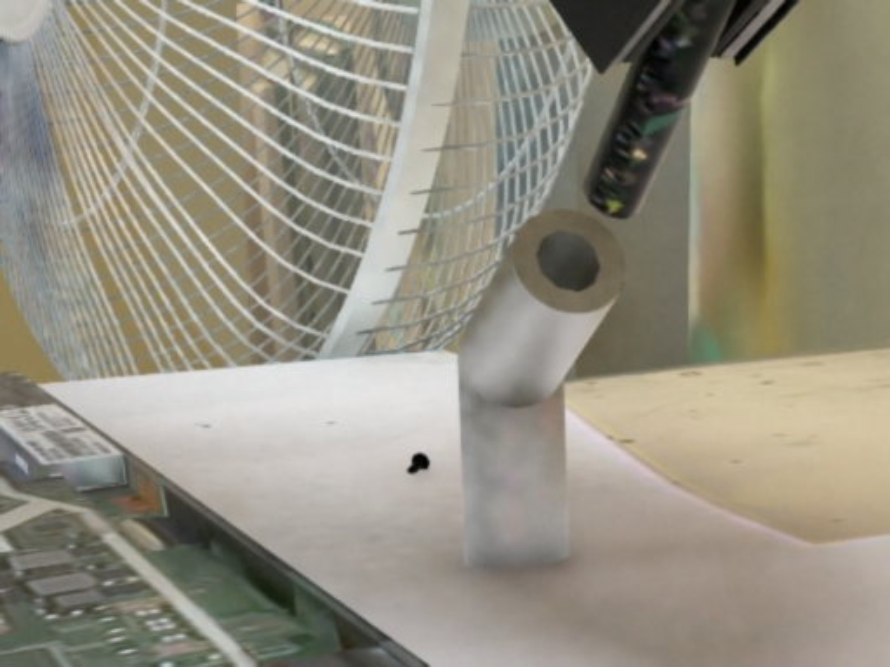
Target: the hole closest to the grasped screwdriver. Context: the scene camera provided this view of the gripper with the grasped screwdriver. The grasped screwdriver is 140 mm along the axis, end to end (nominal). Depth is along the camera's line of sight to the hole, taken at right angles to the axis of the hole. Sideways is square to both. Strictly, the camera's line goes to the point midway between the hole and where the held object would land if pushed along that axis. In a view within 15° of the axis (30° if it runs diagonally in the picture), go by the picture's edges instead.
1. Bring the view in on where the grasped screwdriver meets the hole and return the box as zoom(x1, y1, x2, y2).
zoom(520, 20, 810, 310)
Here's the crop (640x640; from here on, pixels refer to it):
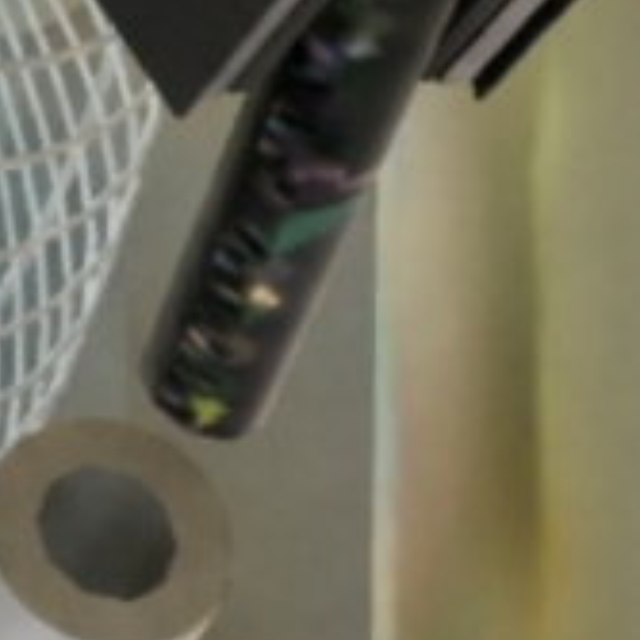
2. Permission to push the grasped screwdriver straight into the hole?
No. Swing the grasped screwdriver's rear end 5° right and 4° closer to the camera, pivoting on its leading end. Shift the grasped screwdriver 0.6 mm closer to the camera. Then guide it straight in.
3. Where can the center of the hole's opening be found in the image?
[109, 532]
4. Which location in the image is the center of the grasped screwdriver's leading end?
[203, 384]
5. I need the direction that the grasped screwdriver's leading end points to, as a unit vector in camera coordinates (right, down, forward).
[-0.19, 0.52, 0.83]
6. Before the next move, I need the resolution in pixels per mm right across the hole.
13.0
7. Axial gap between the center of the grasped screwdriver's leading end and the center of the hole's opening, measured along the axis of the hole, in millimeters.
22.9 mm
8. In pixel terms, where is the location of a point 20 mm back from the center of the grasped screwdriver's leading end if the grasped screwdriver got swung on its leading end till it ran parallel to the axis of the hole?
[288, 243]
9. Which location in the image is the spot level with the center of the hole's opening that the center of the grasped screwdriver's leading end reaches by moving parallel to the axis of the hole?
[116, 529]
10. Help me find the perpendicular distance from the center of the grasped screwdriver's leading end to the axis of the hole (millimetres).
0.7
